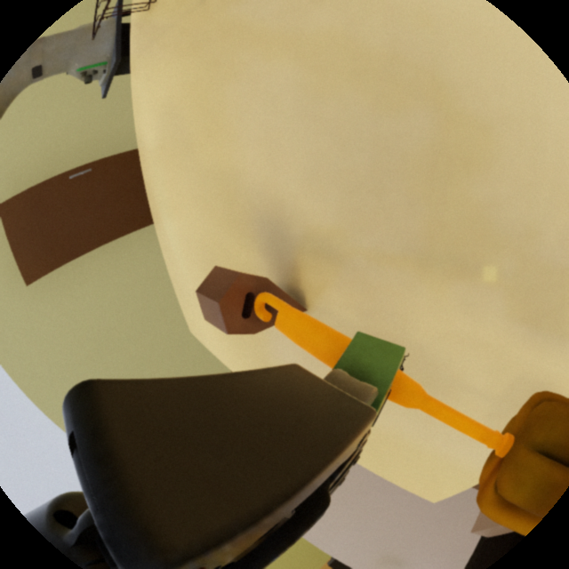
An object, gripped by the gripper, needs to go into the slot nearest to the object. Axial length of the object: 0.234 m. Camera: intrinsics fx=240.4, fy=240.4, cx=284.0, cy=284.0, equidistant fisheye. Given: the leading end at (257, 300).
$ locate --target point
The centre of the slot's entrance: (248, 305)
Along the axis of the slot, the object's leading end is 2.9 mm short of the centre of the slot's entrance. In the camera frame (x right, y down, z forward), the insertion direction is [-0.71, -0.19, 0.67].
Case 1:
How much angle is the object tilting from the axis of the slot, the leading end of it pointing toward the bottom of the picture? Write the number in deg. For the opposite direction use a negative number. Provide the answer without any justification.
-8
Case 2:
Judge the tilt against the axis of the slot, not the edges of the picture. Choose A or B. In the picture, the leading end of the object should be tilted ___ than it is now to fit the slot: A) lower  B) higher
A
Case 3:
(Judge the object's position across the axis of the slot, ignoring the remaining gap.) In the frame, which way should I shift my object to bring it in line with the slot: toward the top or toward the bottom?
bottom
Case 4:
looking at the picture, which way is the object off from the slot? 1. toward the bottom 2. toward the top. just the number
2
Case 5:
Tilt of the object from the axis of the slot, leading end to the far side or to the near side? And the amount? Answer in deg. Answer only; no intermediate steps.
Far side, 1 degree
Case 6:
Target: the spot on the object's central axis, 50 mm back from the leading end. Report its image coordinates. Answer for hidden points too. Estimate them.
(314, 336)
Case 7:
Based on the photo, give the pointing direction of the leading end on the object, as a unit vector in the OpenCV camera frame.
[-0.64, -0.32, 0.70]
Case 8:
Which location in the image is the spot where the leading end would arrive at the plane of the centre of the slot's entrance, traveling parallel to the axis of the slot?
(254, 299)
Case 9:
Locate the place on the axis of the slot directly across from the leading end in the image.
(251, 306)
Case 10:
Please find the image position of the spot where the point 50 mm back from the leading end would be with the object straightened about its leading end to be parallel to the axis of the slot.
(321, 323)
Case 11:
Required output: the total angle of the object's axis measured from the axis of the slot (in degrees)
8 degrees
